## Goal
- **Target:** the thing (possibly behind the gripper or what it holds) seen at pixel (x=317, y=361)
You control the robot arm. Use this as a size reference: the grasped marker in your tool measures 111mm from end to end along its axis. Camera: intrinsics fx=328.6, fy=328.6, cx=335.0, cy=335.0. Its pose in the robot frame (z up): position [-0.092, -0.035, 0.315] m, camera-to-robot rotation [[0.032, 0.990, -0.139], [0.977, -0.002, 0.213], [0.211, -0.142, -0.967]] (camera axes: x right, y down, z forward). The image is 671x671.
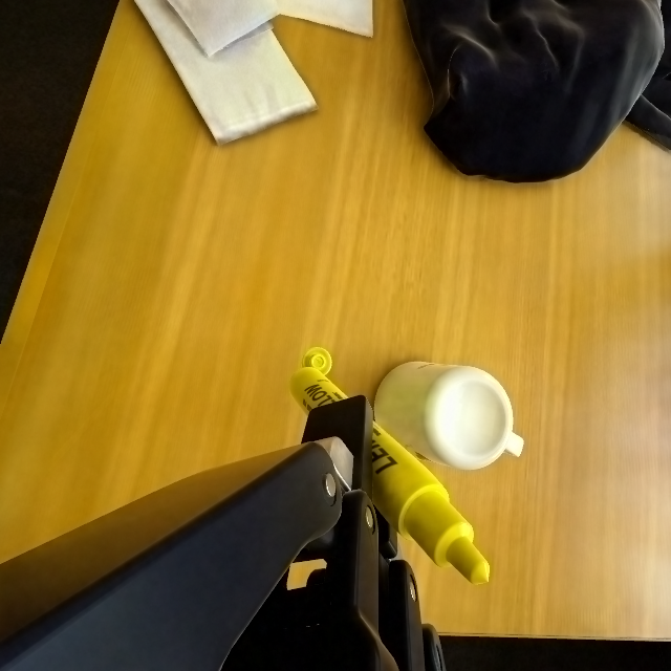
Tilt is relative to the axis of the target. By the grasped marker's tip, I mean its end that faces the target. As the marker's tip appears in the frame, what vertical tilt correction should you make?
Tip tilted down

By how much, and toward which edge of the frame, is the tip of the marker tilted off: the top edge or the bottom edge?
20° toward the top edge

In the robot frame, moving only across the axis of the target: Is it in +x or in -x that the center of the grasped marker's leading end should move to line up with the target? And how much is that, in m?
0.0126 m -x

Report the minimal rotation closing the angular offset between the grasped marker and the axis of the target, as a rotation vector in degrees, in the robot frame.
[12, -21, 0]

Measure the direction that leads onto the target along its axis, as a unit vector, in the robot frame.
[0.00, 0.00, -1.00]

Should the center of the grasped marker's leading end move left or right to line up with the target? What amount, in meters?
0.0110 m right

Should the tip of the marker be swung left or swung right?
It should be swung right.

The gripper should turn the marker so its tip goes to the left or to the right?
So the tip goes to the right.

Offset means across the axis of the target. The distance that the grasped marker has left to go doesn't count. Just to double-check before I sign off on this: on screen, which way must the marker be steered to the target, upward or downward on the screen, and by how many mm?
Upward, 12.9 mm

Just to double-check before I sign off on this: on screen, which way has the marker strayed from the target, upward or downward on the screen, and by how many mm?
Downward, 12.9 mm

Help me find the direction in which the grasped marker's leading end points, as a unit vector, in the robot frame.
[-0.35, -0.21, -0.91]

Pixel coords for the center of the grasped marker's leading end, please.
(305, 383)

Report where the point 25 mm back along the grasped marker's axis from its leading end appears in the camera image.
(324, 404)

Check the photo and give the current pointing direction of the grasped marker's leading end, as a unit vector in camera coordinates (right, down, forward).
[-0.40, -0.22, 0.89]

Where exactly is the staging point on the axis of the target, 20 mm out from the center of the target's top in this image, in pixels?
(323, 359)

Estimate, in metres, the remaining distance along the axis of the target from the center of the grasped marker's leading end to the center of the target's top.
Hard to tell when looking along the axis: probably 0.0180 to 0.0390 m. A look from the side would settle it.

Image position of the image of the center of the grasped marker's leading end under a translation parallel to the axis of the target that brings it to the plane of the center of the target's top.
(299, 383)
